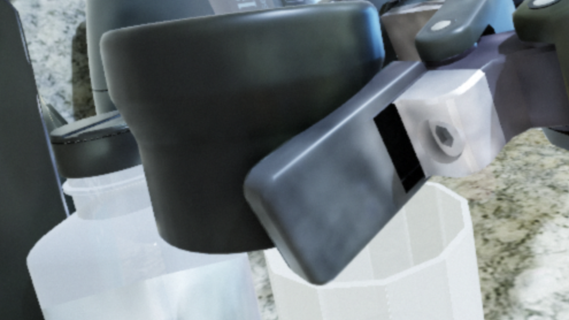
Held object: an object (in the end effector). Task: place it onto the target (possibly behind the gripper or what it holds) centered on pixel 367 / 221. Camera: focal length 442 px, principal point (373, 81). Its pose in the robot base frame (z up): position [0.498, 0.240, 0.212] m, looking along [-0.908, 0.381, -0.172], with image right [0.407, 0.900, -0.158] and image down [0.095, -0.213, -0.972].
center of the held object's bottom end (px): (276, 195)
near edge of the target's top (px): (391, 281)
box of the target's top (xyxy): [263, 178, 471, 288]
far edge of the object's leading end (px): (278, 161)
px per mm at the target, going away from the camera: 2.4
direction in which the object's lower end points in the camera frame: [0.12, 0.98, 0.16]
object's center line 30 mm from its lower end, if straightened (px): (247, 58)
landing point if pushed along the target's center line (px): (281, 217)
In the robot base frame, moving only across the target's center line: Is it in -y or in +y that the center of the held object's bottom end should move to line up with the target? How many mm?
+y, 14 mm
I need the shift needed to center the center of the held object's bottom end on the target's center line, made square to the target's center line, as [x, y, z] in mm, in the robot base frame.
[14.6, 14.2, 0.0]
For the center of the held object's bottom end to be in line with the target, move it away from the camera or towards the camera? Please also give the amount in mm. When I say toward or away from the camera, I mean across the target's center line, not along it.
towards, 11 mm
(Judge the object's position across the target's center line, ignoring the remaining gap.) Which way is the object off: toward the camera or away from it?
Away from the camera, 11 mm.
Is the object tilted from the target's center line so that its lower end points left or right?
left
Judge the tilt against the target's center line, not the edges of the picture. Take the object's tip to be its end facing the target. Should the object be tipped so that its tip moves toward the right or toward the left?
Its tip should move toward the right.
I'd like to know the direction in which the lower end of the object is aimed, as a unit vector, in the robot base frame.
[-0.01, -0.03, -1.00]
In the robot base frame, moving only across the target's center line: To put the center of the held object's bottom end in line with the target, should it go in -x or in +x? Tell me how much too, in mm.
+x, 15 mm
